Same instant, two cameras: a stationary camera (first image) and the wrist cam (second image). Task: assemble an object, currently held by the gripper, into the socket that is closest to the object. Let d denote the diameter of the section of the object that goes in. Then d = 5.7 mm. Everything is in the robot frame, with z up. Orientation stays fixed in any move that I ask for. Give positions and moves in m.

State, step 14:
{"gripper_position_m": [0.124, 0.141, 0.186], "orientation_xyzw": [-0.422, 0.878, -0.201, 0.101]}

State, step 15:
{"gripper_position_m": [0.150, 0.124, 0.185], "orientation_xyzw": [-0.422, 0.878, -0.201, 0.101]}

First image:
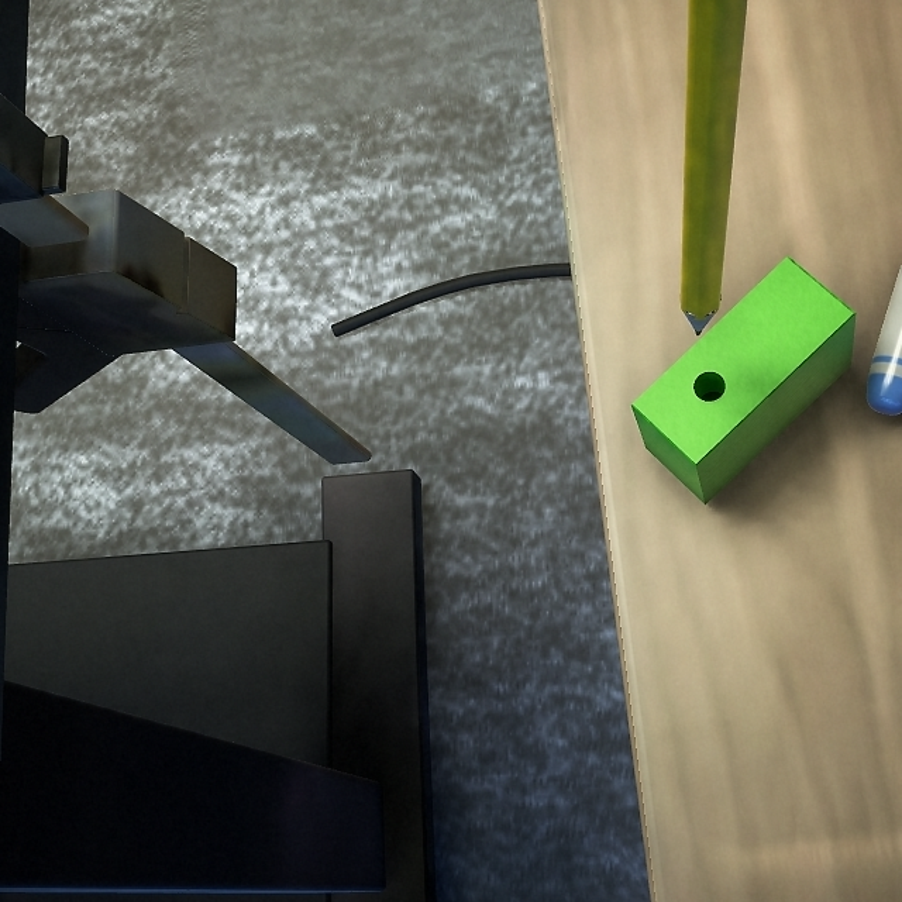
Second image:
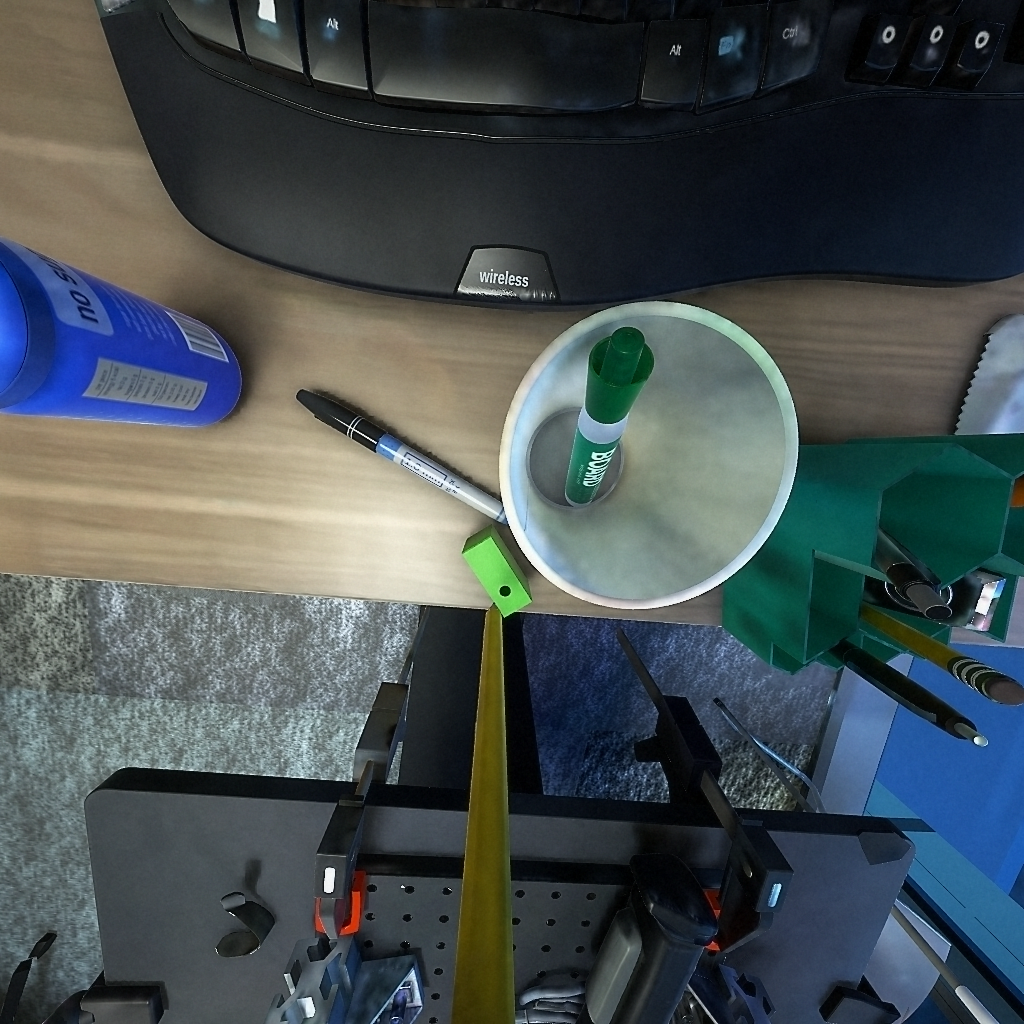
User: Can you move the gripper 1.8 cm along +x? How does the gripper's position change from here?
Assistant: [0.018, 0.000, 0.000]

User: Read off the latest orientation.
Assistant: [-0.422, 0.878, -0.201, 0.101]

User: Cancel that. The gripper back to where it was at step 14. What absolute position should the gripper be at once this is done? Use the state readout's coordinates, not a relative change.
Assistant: [0.124, 0.141, 0.186]
